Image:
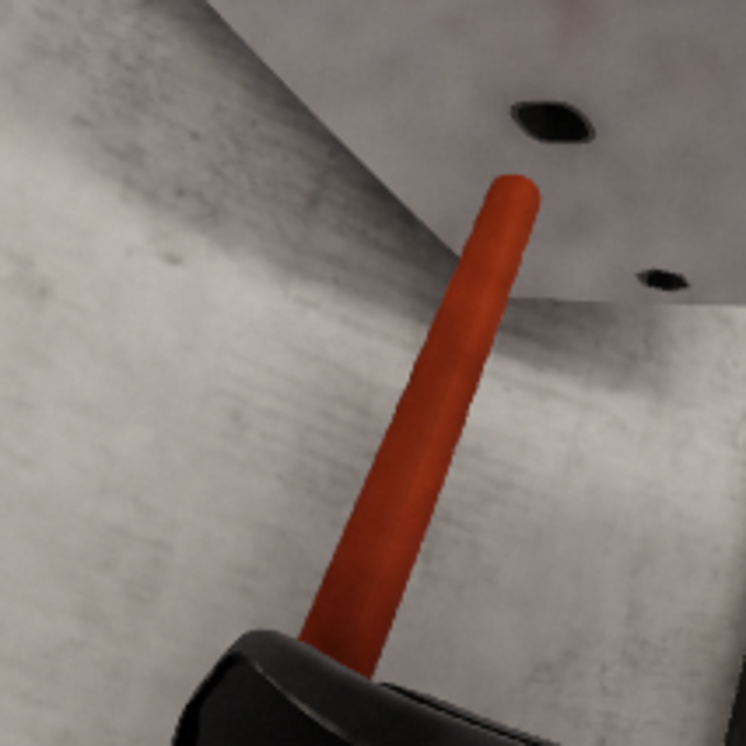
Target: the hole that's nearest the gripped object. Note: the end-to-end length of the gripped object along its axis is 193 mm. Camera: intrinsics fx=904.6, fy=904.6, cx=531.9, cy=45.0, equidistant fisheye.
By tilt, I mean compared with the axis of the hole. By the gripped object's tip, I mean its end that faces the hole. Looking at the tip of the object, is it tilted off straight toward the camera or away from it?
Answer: Away
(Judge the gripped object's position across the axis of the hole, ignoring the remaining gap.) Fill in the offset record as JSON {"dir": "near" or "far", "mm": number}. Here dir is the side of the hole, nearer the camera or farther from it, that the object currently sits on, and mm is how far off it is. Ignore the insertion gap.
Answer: {"dir": "near", "mm": 3.1}
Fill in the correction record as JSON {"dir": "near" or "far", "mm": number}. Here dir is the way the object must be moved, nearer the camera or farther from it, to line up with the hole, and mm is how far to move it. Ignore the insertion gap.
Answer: {"dir": "far", "mm": 3.1}
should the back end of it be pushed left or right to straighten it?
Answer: right
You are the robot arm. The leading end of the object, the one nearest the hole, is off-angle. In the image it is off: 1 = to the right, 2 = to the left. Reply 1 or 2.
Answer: 1
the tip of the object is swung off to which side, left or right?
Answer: right
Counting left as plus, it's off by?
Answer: 1.7 mm
